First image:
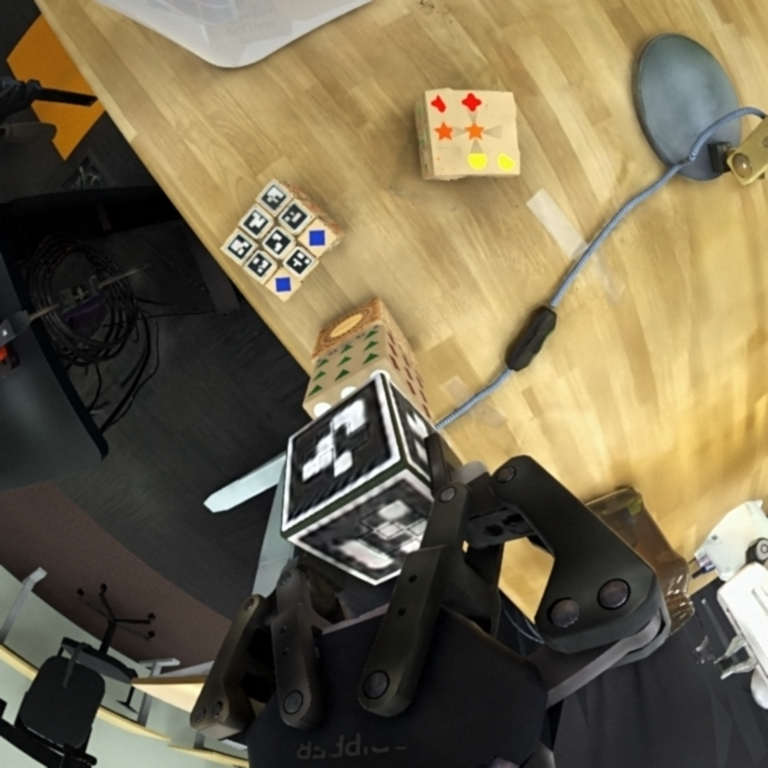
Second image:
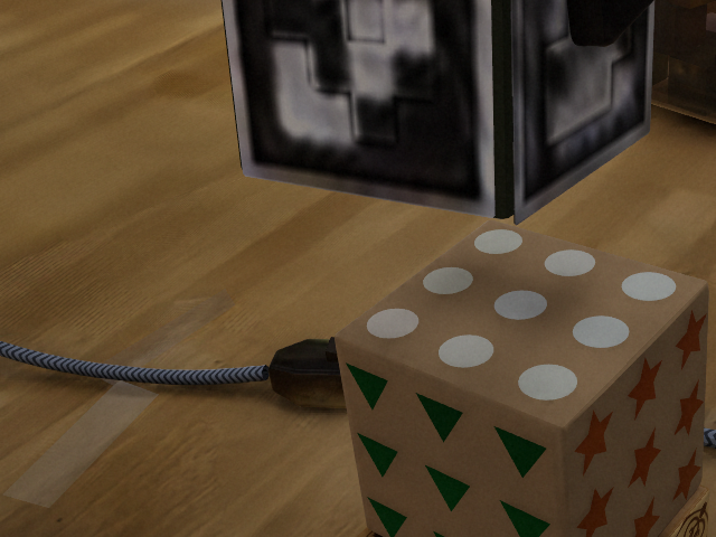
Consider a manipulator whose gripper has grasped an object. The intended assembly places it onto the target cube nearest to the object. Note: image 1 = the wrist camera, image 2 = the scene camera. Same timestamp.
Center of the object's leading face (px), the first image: (369, 440)
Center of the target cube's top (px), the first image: (370, 420)
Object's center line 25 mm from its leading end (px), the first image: (375, 479)
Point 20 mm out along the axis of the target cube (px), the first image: (370, 441)
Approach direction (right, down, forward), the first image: [-0.04, -0.47, 0.88]
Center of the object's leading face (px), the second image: (450, 156)
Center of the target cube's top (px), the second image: (520, 302)
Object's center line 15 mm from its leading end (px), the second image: (447, 76)
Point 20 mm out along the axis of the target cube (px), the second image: (515, 216)
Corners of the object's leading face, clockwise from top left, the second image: (238, 180), (407, 102), (650, 132), (507, 232)
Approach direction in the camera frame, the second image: [0.13, 0.85, 0.51]
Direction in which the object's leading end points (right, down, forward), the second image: [0.07, 0.91, 0.41]
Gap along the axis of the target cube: 36.2 mm
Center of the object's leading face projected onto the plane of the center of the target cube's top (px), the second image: (465, 319)
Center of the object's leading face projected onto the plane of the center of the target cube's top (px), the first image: (368, 401)
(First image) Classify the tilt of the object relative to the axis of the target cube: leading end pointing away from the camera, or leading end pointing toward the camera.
Toward
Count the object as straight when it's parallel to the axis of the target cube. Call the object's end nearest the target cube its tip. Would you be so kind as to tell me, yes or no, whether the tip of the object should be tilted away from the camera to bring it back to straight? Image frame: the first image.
Yes
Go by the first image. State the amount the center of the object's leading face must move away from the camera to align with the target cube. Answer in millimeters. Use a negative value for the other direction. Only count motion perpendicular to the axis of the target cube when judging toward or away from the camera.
12.3
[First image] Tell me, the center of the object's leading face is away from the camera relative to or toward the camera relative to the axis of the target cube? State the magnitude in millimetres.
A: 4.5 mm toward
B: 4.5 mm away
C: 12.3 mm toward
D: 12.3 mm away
C
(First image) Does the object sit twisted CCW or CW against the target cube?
It sits twisted 6° CCW.
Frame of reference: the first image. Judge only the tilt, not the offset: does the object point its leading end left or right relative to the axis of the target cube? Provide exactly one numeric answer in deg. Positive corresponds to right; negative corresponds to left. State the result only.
-5
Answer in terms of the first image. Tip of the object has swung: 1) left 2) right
1
